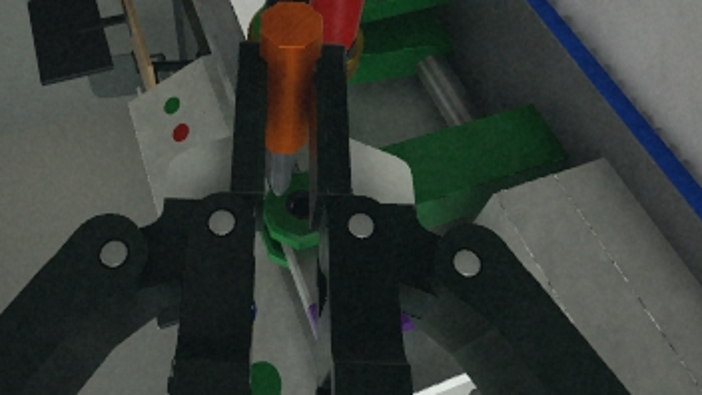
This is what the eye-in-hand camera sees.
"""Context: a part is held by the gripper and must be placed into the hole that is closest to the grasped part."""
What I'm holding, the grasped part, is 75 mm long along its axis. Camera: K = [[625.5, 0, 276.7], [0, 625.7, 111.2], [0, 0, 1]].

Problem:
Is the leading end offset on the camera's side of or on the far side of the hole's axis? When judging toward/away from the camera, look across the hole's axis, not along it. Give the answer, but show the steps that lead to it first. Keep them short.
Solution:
Leading end at (279, 191), hole at (301, 204)
Gap along the axis ≈ 12.4 mm
Pushed straight in, it lands at (277, 209)
Its miss has a component of 9.1 px towards the camera
Scale that way ≈ 2.8 px/mm
Offset = 9.1 / 2.8 = 3.2 mm
Final answer: Camera's side
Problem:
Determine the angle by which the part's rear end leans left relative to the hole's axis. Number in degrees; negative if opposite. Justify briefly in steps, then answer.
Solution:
Leading end at (279, 191)
50 mm back along its center line: (286, 94)
If it were straight, that would be at (291, 95)
The difference has a component of 4.7 px left
At about 4.16 px/mm, that's 4.7 / 4.16 = 1.1 mm
Its rear end leans asin(1.1 / 50) = 1° that way, so its leading end points right
Final answer: 1
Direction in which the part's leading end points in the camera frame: [-0.03, 0.57, 0.82]
